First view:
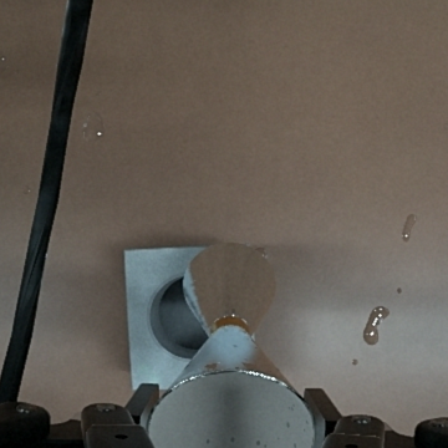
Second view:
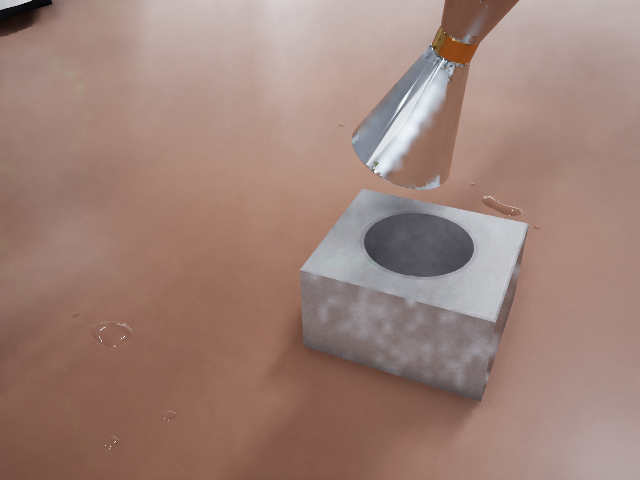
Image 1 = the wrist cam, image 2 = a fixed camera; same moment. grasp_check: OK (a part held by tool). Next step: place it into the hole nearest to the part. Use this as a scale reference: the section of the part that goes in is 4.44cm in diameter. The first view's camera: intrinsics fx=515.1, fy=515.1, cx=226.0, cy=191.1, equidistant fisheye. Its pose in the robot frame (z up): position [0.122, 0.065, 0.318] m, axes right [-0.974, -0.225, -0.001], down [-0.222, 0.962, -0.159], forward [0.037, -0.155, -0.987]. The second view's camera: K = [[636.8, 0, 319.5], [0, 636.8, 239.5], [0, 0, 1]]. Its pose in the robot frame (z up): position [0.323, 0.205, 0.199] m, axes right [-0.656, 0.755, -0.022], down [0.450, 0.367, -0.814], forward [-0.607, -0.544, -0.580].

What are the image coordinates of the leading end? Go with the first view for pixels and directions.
(229, 286)
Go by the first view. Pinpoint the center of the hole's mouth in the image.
(192, 317)
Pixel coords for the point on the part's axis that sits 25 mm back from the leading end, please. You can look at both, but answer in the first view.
(229, 307)
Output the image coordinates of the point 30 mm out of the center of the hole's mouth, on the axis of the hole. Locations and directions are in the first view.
(187, 322)
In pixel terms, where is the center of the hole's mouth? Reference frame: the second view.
(418, 242)
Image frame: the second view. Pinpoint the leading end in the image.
(400, 153)
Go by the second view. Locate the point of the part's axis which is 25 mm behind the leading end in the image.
(424, 105)
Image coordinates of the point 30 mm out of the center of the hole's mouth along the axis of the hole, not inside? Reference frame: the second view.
(423, 180)
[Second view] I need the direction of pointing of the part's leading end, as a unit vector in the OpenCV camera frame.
[-0.29, 0.67, 0.68]
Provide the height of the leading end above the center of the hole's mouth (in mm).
28.1
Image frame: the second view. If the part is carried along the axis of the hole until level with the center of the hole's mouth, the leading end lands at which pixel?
(397, 209)
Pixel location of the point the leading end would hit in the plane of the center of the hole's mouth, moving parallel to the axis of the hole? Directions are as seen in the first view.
(229, 285)
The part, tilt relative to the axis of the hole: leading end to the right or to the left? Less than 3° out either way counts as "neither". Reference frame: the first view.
neither
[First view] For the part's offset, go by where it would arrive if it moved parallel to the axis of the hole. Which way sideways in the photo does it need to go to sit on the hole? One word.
left
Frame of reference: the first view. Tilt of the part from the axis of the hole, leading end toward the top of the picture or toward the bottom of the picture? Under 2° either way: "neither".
Up
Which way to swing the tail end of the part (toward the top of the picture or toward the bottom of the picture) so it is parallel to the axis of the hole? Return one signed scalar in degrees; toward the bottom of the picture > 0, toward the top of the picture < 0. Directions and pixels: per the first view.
-20.7
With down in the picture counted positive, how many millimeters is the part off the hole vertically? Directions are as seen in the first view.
-17.4 mm
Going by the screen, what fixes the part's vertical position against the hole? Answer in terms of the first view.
Bring it lower
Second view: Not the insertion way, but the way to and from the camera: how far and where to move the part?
24.5 mm closer to the camera
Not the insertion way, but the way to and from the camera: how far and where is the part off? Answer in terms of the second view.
24.5 mm too far from the camera
